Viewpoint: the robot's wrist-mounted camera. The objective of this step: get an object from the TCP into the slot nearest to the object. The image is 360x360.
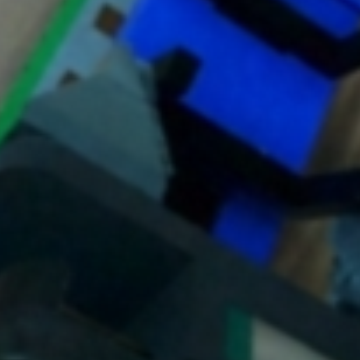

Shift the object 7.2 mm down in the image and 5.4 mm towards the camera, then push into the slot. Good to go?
Not yet. Swing the object's tail end 3 deg up in the image, pivoting on its leading end. Then make that move, and slide it straight in.
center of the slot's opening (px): (178,191)
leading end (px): (191,154)
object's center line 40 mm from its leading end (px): (275,133)
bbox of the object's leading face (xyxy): [151, 121, 229, 187]
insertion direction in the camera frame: [-0.44, 0.29, 0.85]
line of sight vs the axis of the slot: 25 deg
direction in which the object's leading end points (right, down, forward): [-0.44, 0.24, 0.87]
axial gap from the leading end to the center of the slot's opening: 1.8 mm
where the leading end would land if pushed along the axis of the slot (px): (188,155)
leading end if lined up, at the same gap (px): (181,190)
